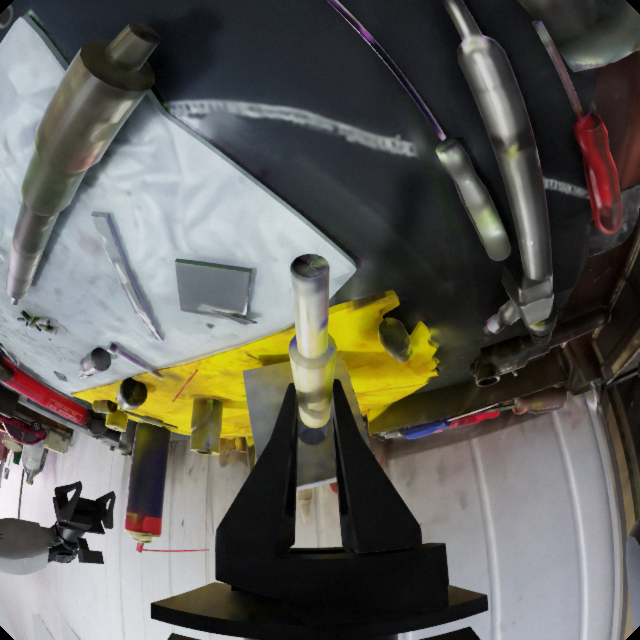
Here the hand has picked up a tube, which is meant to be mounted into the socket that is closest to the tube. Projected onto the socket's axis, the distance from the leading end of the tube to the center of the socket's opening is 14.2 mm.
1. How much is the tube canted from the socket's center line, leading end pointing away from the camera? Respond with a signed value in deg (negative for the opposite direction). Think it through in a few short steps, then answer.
If it were straight, the tube would be seen about 17° from end-on
It's seen about 18° from end-on
Its rear end leans 18 - 17 = 1° further from the camera, so its leading end points nearer to the camera
Answer: -1

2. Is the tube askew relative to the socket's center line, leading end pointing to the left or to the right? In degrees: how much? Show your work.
Leading end at [315, 414]
50 mm back along its center line: [313, 379]
If it were straight, that would be at [315, 380]
The difference has a component of 1.5 px to the left
At about 2.31 px/mm, that's 1.5 / 2.31 = 0.6 mm
Its rear end leans asin(0.6 / 50) = 1° that way, so its leading end points to the right
Answer: right, 1 degree

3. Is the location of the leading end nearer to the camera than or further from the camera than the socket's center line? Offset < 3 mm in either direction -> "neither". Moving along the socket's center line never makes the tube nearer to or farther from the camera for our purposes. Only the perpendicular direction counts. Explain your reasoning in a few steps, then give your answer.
Leading end at [315, 414], socket at [312, 429]
Gap along the axis ≈ 14.2 mm
Pushed straight in, it lands at [315, 420]
Its miss has a component of 9.0 px further from the camera
Scale that way ≈ 1.53 px/mm
Offset = 9.0 / 1.53 = 5.9 mm
Answer: further
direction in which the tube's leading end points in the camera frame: [0.00, 0.58, 0.81]
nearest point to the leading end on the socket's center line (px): [311, 423]
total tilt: 1 degree
